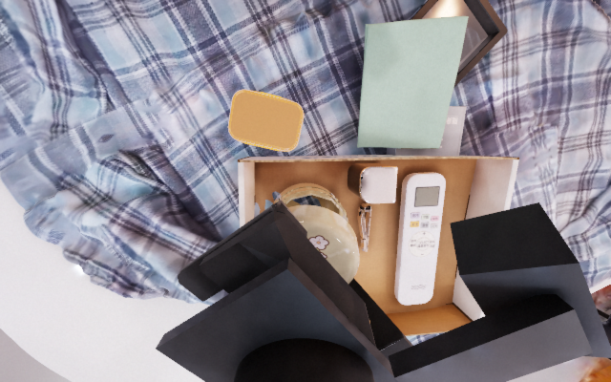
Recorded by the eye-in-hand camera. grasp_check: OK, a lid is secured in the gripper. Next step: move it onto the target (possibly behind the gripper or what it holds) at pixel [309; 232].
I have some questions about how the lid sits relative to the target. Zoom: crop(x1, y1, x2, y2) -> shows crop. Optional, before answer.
crop(240, 130, 440, 330)
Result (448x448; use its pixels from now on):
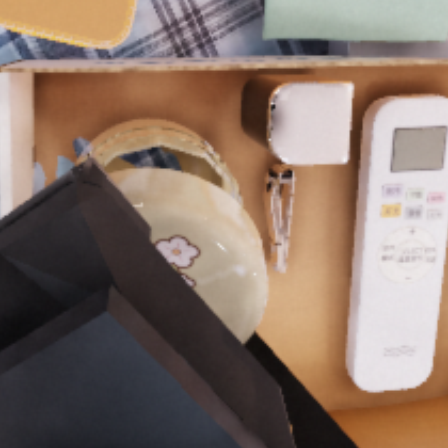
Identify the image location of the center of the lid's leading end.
[154, 260]
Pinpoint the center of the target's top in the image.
[157, 229]
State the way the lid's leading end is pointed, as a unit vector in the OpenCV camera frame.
[0.10, -0.45, 0.89]
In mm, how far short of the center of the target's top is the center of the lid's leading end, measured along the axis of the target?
19 mm
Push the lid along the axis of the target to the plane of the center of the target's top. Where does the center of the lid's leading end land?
[149, 238]
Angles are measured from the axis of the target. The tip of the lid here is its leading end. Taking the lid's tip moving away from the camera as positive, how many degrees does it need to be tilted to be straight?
11.6°
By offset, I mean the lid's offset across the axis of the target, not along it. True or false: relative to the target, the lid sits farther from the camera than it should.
True
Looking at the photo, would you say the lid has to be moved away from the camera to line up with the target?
No
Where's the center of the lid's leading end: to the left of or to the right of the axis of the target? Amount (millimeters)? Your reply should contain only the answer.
Left, 4 mm
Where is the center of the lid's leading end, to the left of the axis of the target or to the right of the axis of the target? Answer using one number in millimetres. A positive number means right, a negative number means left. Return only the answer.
-4
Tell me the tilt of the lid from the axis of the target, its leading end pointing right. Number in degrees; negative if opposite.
13.6
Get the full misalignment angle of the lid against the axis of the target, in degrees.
17.8 degrees
